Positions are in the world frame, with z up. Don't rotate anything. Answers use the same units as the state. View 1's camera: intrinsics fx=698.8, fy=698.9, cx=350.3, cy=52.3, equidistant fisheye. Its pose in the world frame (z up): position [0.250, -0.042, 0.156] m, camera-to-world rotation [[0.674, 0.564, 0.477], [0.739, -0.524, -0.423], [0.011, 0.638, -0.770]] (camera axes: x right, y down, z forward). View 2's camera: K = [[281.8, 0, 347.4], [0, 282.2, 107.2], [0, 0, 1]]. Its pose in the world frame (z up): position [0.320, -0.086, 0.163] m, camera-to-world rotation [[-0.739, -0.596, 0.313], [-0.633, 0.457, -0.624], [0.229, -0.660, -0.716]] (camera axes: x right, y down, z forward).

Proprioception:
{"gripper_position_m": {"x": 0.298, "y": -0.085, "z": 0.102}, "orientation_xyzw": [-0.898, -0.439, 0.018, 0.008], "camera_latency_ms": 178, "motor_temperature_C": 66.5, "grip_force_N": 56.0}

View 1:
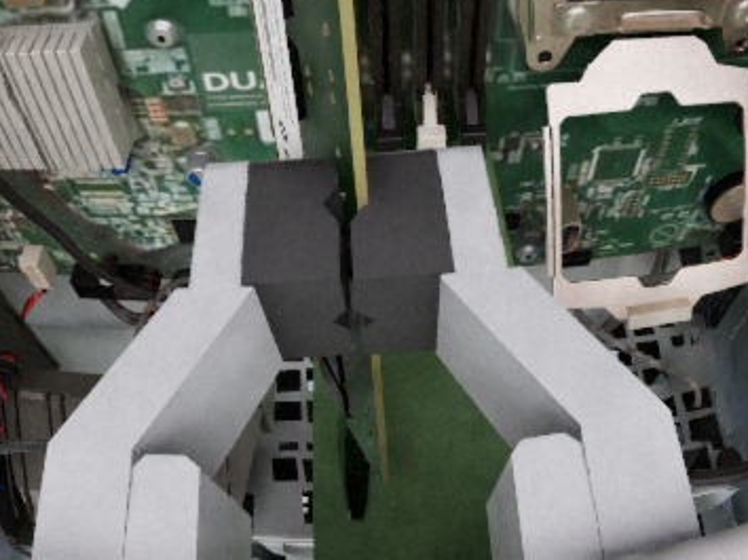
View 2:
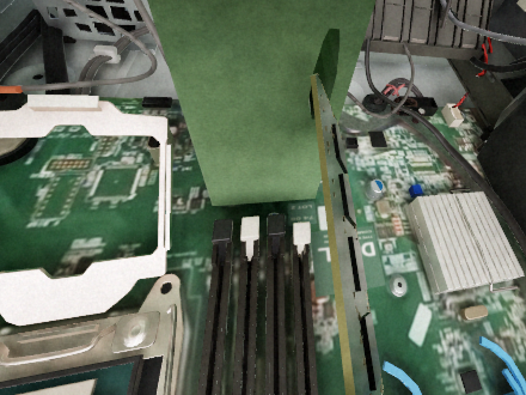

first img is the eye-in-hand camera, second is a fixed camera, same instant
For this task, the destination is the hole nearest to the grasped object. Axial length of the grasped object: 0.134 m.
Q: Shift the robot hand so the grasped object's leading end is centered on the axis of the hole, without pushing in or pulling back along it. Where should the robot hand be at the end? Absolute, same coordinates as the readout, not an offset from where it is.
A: {"x": 0.298, "y": -0.085, "z": 0.102}
